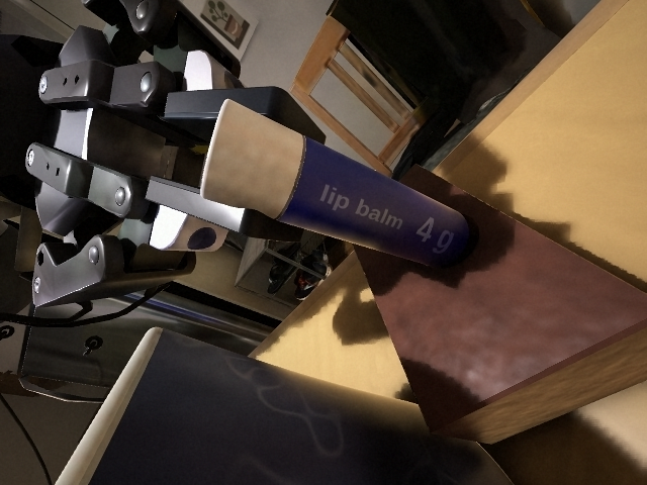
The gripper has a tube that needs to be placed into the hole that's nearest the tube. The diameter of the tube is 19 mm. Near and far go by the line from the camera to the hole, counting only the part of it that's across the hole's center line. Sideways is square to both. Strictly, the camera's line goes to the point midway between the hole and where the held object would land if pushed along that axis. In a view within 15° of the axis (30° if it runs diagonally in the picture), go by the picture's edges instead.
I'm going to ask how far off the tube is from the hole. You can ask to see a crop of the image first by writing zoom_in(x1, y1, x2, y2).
zoom_in(190, 40, 500, 350)
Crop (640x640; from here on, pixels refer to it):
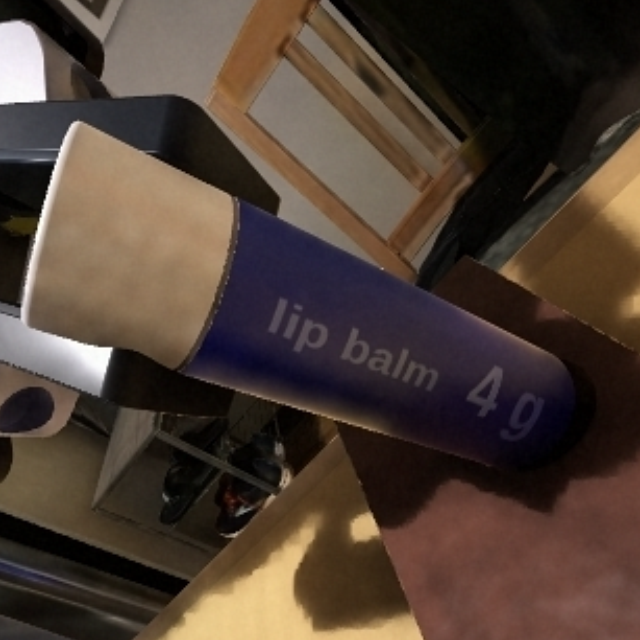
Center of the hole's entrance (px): (525, 413)
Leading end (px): (513, 408)
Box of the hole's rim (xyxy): [468, 358, 596, 472]
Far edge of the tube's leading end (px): (476, 379)
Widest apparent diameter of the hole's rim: 139 px
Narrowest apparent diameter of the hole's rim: 100 px
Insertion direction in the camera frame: [0.78, 0.46, 0.42]
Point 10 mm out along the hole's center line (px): (488, 382)
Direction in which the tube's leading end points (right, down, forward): [0.86, 0.24, 0.44]
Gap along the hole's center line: 3 mm
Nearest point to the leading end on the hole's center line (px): (515, 405)
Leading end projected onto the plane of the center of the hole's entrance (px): (523, 416)
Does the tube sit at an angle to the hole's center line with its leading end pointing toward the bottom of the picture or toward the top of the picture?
Up
